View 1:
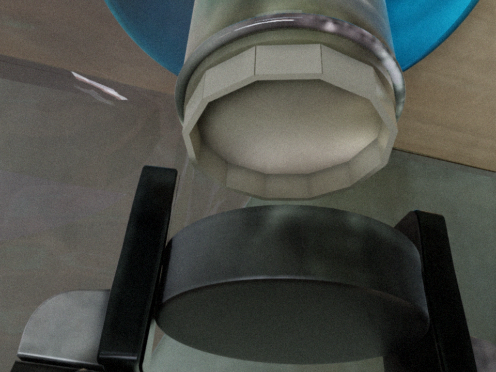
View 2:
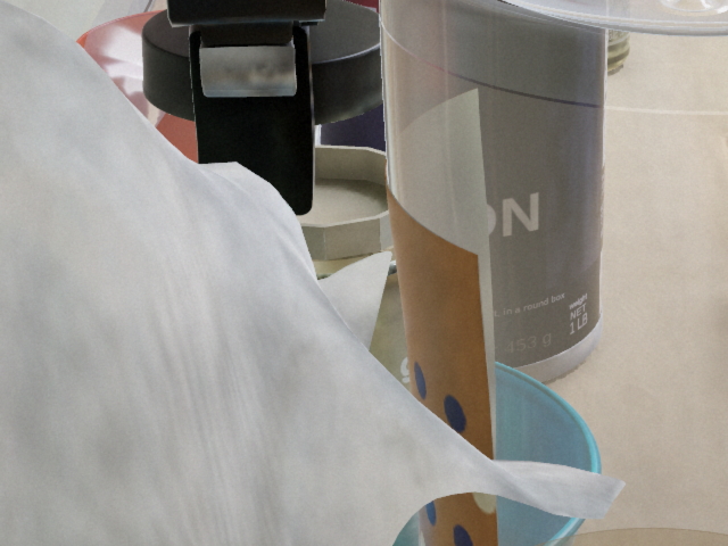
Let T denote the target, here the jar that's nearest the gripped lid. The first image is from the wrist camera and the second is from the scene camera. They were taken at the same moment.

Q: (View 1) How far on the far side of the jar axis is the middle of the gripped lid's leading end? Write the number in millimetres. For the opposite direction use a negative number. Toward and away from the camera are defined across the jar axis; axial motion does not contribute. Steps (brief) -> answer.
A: View 1: leading end at [288, 270], jar at [287, 149]
View 2: leading end at [268, 86], jar at [320, 184]
Let g be the gap along the axis, d the offset away from view 1's camera, and s the offset to the right in view 1
s ≈ 0.0 mm
In view 1 it looks 24.2 mm out along the axis: 0.8 g + 0.6 d = 24.2
In view 2 it looks -9.6 mm across the axis (right is positive): -0.96 d + 0.28 s = -9.6
Solving: g = 22.7 mm, d = 10.0 mm
Answer: 10.0
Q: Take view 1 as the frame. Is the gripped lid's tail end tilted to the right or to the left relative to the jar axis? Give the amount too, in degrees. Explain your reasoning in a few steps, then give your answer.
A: Leading end at [288, 270]
10 mm back along its center line: [288, 319]
If it were straight, that would be at [288, 320]
The difference has a component of 0.3 px to the left
At about 5.32 px/mm, that's 0.3 / 5.32 = 0.1 mm
Its tail end leans asin(0.1 / 10) = 1° that way, so its leading end points to the right
Answer: 1 deg left
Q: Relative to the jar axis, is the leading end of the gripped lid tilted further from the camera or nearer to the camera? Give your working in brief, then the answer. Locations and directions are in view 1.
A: Leading end at [288, 270]
10 mm back along its center line: [288, 319]
If it were straight, that would be at [288, 320]
The difference has a component of 0.7 px nearer to the camera
At about 1.47 px/mm, that's 0.7 / 1.47 = 0.5 mm
Its tail end leans asin(0.5 / 10) = 3° that way, so its leading end points further from the camera
Answer: further
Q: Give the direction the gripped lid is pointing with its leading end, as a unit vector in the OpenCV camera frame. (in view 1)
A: [0.05, -0.82, 0.57]
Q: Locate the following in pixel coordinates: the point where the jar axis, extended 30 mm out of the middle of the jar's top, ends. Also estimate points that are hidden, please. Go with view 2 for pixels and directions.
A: [313, 45]
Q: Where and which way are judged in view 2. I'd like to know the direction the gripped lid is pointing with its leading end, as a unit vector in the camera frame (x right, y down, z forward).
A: [-0.01, 0.91, 0.41]
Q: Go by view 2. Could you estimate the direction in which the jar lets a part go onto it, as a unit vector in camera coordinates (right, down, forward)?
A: [0.04, 0.90, 0.43]
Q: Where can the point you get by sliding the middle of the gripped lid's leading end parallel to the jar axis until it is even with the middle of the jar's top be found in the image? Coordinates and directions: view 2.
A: [274, 191]
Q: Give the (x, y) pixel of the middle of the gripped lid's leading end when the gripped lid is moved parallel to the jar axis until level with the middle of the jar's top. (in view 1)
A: [287, 175]
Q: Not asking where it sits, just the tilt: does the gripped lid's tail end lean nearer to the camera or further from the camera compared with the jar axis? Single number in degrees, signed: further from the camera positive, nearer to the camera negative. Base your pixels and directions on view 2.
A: 1
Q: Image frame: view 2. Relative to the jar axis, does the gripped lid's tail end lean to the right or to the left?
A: right
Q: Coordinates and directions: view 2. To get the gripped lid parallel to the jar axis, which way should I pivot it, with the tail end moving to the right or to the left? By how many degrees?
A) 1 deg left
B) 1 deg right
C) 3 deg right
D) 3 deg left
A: D
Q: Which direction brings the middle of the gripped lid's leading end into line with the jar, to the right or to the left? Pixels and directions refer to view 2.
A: right
